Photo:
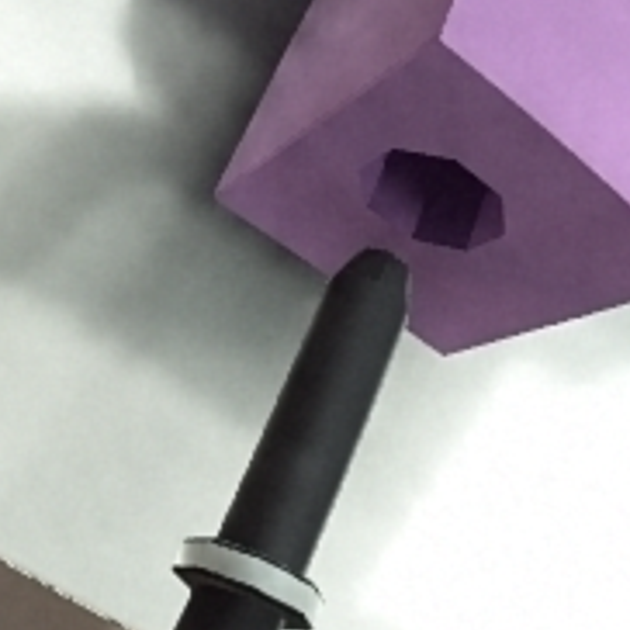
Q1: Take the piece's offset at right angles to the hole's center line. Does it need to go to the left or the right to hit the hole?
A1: right
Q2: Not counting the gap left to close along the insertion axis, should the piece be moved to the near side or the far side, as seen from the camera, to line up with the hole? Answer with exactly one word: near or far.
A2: near
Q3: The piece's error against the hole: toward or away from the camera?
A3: Away
